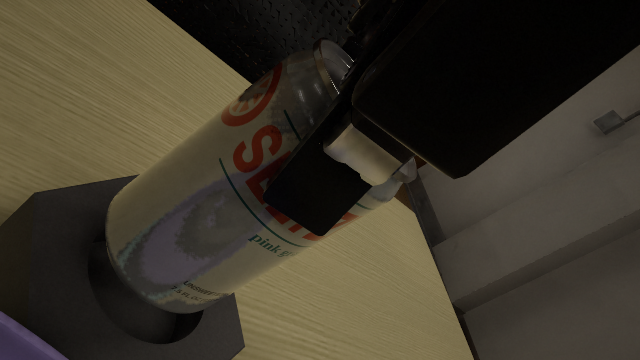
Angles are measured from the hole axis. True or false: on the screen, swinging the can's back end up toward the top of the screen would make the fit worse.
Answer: False

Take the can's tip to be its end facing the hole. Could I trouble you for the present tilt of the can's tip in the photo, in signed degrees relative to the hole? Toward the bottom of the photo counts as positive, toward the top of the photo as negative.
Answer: -1.6°

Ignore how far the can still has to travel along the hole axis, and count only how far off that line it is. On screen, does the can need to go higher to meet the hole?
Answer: No

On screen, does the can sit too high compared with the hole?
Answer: Yes

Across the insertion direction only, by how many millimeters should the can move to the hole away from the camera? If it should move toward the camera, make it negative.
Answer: +6.4 mm

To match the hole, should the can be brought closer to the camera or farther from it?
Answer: Farther

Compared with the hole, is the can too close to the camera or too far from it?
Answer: Too close
